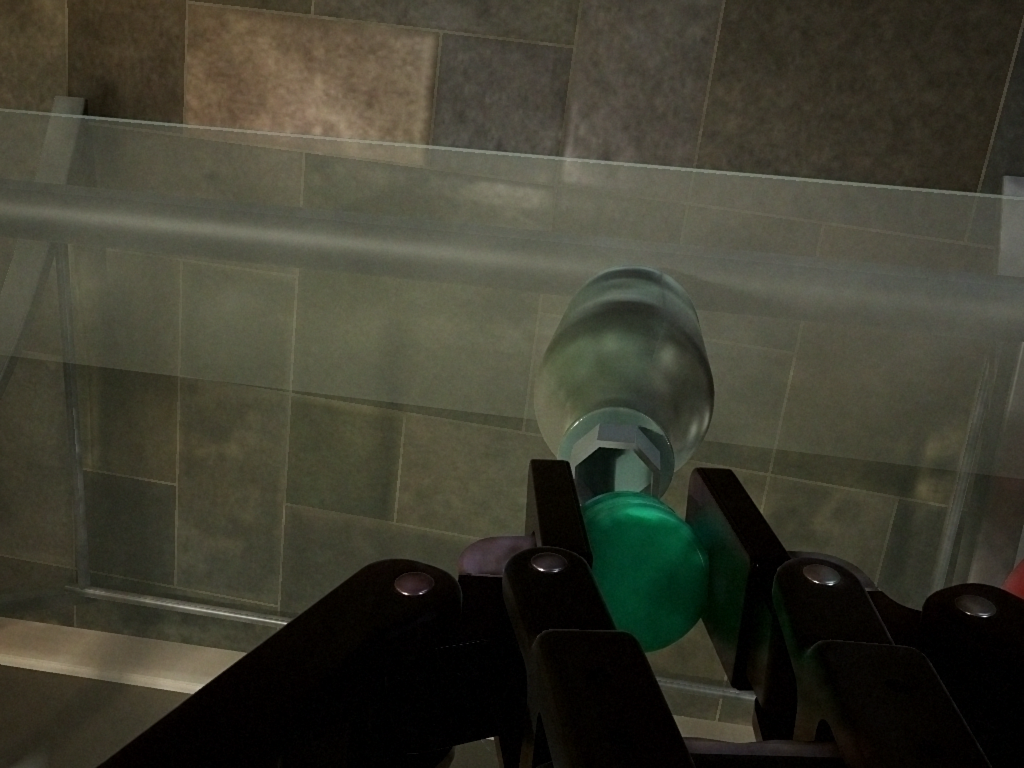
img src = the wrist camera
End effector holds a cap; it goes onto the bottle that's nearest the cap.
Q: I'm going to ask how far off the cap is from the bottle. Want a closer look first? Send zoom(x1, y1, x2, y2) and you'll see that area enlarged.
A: zoom(500, 370, 770, 640)
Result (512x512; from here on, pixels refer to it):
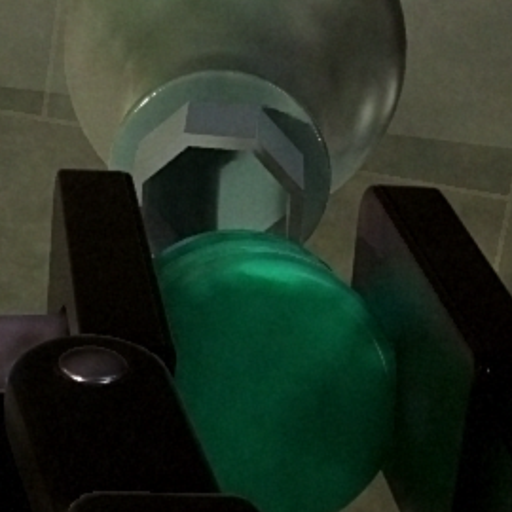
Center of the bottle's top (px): x=213, y=218
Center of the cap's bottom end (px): x=231, y=357
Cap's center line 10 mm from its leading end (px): x=252, y=386
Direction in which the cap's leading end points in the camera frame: [-0.07, -0.08, 0.99]
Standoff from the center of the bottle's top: 23.4 mm
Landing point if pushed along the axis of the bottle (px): x=238, y=263
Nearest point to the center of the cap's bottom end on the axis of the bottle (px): x=203, y=306

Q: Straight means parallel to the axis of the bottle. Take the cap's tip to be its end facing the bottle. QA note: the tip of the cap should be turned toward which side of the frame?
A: Right

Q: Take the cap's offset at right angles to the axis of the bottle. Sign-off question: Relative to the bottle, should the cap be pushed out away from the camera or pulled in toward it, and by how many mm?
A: In toward the camera, 4.9 mm

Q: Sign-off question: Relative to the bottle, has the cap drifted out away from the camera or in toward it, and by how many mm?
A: Out away from the camera, 4.9 mm

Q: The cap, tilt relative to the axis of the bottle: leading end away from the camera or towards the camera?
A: Away

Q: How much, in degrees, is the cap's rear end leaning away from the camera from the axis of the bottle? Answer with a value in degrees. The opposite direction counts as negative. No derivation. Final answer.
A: -11.5

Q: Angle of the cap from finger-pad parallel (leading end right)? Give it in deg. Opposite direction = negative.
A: -1.4
